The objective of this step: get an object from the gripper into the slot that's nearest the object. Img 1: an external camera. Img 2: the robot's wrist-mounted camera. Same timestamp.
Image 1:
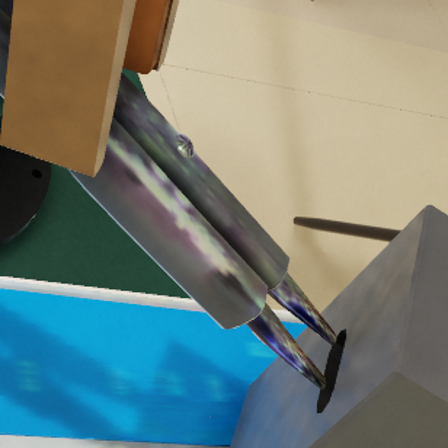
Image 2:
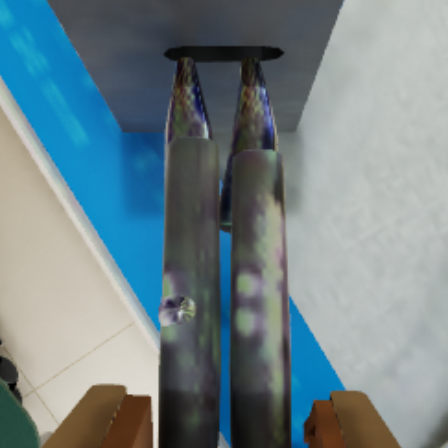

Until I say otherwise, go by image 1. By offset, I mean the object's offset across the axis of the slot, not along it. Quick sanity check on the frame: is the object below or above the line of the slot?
Above

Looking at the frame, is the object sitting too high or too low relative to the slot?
Too high

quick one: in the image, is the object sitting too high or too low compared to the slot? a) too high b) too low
a

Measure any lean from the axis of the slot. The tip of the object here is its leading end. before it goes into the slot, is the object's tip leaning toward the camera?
no

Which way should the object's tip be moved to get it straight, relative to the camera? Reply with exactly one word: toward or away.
toward

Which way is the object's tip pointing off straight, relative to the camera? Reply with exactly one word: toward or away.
away

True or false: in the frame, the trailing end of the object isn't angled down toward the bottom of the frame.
True

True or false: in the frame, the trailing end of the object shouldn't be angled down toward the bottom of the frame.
False

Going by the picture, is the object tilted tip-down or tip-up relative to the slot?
tip-down
